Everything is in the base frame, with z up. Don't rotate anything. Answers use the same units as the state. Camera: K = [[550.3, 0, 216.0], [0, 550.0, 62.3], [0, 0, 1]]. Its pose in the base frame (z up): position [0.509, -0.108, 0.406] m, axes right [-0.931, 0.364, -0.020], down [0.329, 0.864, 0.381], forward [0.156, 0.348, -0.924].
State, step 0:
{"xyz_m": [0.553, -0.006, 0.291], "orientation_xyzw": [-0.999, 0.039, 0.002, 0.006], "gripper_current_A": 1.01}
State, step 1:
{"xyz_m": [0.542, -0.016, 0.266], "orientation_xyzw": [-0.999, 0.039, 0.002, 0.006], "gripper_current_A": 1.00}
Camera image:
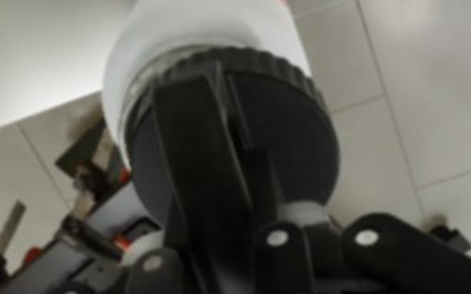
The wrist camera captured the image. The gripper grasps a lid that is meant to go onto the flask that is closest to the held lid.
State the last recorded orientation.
[-0.999, 0.039, 0.002, 0.006]
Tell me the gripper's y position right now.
-0.016 m
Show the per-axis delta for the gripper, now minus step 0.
[-0.011, -0.010, -0.025]
